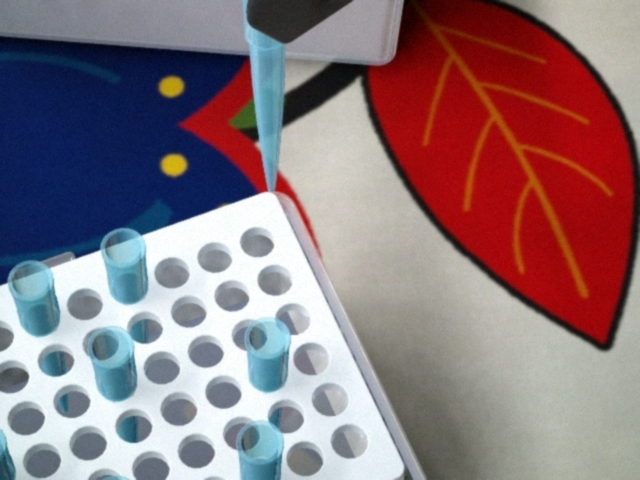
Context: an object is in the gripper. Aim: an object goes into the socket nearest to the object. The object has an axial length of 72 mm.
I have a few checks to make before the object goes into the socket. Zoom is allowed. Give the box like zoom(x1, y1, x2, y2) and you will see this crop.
zoom(170, 50, 400, 280)
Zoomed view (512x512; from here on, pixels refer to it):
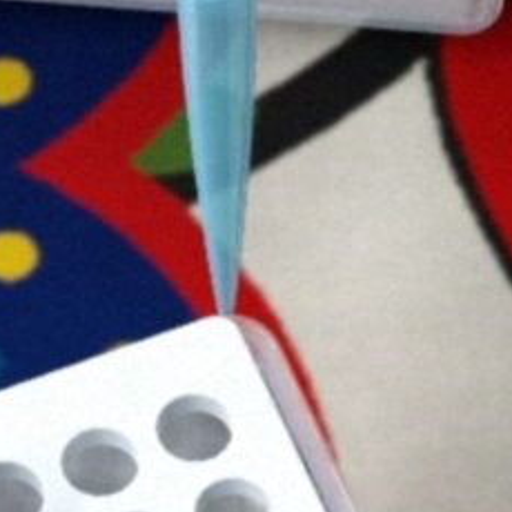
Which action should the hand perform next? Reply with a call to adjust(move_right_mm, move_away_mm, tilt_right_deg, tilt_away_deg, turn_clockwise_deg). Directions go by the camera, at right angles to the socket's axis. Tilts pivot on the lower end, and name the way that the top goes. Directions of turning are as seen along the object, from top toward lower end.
adjust(-3.1, -0.7, 1, -6, 0)
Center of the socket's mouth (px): (195, 427)
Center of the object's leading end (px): (226, 311)
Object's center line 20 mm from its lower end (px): (222, 187)
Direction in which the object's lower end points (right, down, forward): [-0.01, 0.56, 0.83]
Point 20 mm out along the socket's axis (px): (194, 331)
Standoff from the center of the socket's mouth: 22.5 mm
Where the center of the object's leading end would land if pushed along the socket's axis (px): (225, 420)
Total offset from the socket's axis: 3.2 mm
